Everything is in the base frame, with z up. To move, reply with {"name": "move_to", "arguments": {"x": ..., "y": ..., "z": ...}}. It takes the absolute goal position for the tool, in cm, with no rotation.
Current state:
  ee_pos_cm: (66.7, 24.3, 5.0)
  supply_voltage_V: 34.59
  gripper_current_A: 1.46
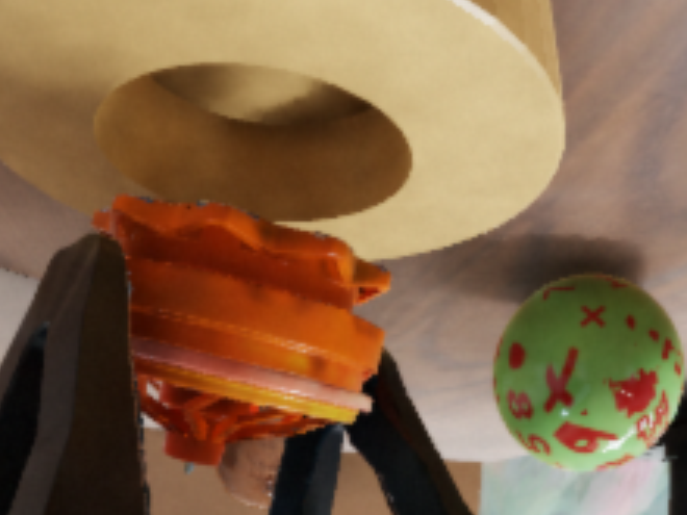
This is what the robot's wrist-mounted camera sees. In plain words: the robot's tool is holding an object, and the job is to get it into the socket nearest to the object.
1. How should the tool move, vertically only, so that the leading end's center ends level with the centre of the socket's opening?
{"name": "move_to", "arguments": {"x": 66.7, "y": 24.3, "z": 3.5}}
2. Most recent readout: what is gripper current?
1.46 A
